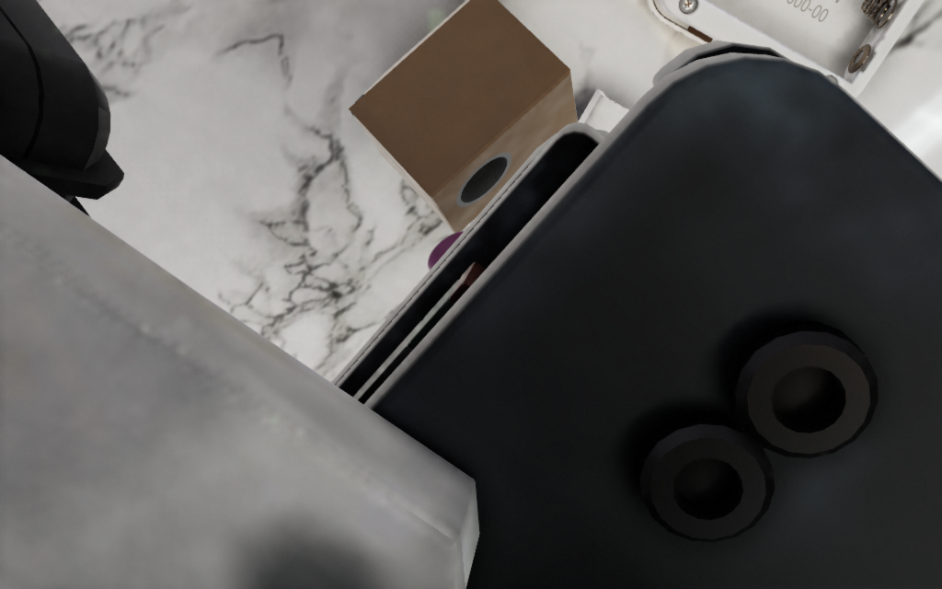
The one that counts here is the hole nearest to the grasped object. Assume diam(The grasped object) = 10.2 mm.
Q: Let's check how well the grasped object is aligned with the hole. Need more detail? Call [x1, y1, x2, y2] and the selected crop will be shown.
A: [270, 90, 530, 350]
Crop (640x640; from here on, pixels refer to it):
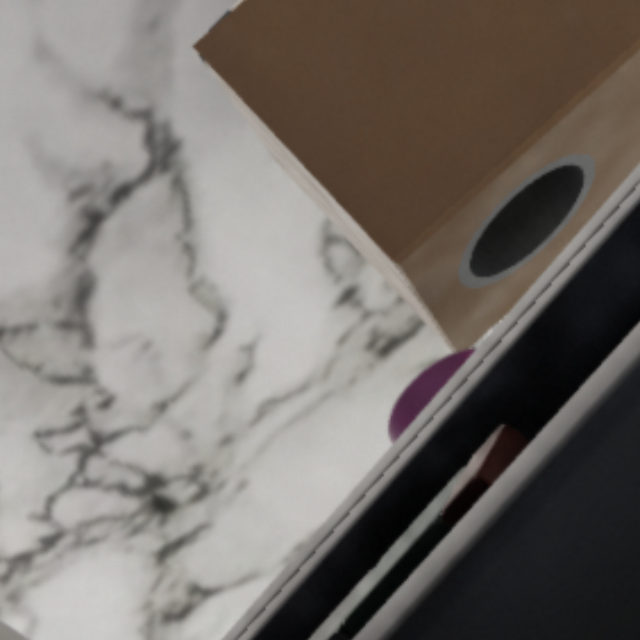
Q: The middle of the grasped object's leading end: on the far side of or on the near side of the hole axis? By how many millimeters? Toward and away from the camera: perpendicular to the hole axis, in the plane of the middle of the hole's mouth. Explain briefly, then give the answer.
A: Leading end at [439, 394], hole at [527, 221]
Gap along the axis ≈ 7.4 mm
Pushed straight in, it lands at [376, 325]
Its miss has a component of 29.2 px to the near side
Scale that way ≈ 4.71 px/mm
Offset = 29.2 / 4.71 = 6.2 mm
Answer: 6.2 mm to the near side
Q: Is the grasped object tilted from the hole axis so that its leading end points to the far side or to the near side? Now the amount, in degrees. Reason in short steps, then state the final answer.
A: If it were straight, the grasped object would be seen about 71° from end-on
It's seen about 60° from end-on
Its back end leans 71 - 60 = 11° to the near side, so its leading end points to the far side
Answer: 11° to the far side
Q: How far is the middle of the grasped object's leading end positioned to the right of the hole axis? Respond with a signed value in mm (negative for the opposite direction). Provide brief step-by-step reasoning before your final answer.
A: Leading end at [439, 394], hole at [527, 221]
Gap along the axis ≈ 7.4 mm
Pushed straight in, it lands at [376, 325]
Its miss has a component of 181.3 px left
Scale that way ≈ 13.16 px/mm
Offset = 181.3 / 13.16 = 13.8 mm
Answer: -13.8
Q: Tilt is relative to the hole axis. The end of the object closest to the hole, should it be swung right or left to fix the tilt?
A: It should be swung left.
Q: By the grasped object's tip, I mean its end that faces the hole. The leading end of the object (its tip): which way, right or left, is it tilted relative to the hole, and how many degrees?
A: Right, 2°
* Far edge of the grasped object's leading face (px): [464, 417]
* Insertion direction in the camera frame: [-0.65, -0.71, 0.27]
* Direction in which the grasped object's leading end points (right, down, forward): [-0.57, -0.68, 0.46]
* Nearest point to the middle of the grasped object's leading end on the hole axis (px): [590, 287]
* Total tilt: 12°
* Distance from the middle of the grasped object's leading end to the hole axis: 15.1 mm
